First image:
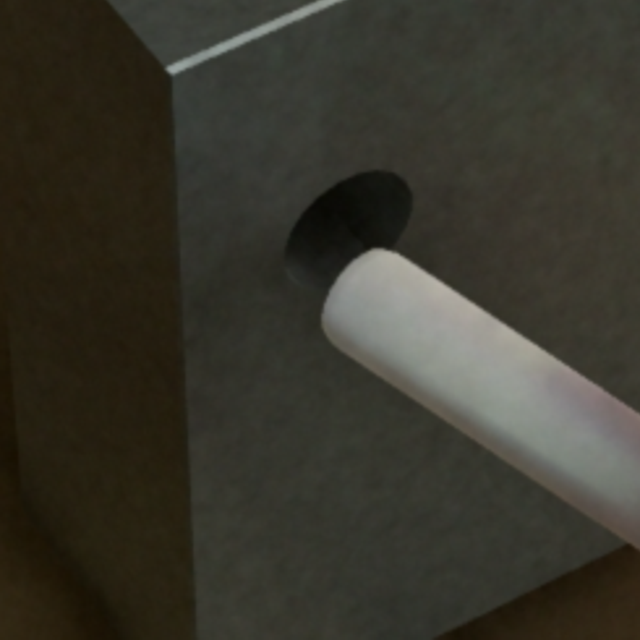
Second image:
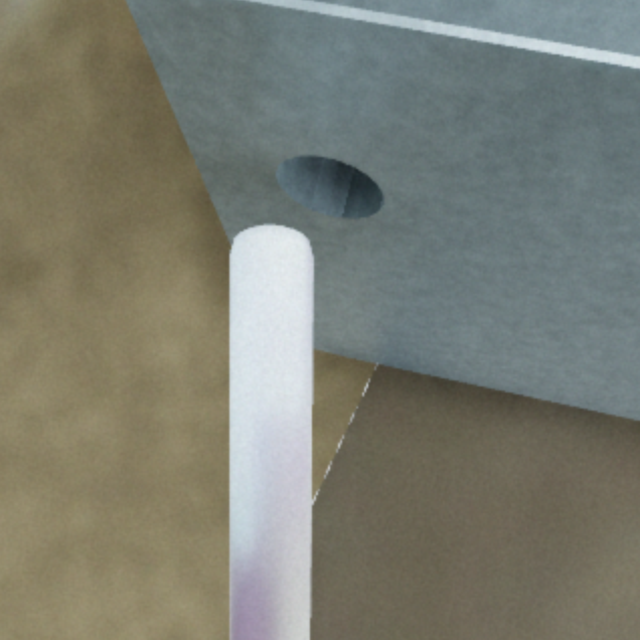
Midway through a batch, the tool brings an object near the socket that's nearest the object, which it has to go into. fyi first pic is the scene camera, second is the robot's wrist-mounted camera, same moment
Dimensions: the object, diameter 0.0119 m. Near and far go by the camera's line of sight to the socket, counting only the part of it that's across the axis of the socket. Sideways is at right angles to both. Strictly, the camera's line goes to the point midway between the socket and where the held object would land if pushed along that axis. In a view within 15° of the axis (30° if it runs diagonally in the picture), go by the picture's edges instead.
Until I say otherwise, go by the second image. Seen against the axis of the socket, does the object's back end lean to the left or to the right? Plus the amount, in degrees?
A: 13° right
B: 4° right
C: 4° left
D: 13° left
A
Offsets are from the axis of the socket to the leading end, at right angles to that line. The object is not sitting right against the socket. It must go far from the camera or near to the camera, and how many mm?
Far from the camera, by 1.7 mm.
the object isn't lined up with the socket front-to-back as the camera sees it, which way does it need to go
back, away from the camera
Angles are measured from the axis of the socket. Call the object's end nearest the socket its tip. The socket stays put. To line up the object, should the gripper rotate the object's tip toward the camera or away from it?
Rotate the tip 5° toward the camera.
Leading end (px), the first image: (352, 290)
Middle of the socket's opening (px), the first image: (348, 230)
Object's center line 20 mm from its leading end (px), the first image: (491, 383)
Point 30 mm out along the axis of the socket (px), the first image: (500, 406)
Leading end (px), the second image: (271, 239)
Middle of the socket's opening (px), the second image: (329, 189)
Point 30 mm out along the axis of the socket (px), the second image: (280, 387)
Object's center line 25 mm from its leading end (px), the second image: (270, 410)
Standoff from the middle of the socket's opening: 10.4 mm
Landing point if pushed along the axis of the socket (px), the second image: (288, 169)
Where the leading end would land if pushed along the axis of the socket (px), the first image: (301, 231)
